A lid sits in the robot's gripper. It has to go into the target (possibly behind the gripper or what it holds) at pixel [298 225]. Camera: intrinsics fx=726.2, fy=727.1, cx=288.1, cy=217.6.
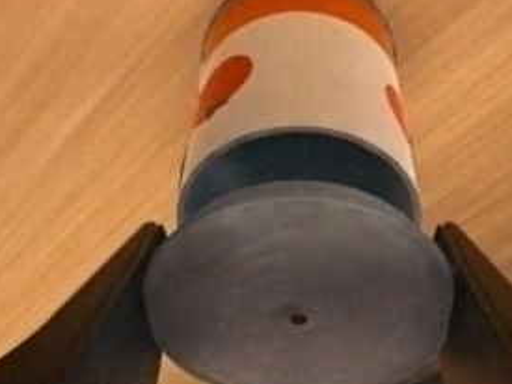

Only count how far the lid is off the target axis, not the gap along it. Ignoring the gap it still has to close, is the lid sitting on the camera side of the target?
Yes
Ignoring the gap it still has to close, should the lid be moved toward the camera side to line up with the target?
No
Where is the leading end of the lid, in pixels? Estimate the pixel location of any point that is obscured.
(298, 281)
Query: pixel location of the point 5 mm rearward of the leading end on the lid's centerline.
(298, 307)
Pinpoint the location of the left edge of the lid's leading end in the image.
(165, 281)
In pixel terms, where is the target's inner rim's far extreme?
(298, 301)
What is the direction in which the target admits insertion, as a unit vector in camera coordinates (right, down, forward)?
[0.01, -0.68, 0.73]
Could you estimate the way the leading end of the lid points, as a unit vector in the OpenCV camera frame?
[0.02, -0.68, 0.73]
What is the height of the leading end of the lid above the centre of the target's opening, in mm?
21
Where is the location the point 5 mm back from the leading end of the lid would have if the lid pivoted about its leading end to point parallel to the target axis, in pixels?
(298, 307)
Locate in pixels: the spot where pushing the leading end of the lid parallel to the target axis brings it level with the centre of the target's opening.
(298, 194)
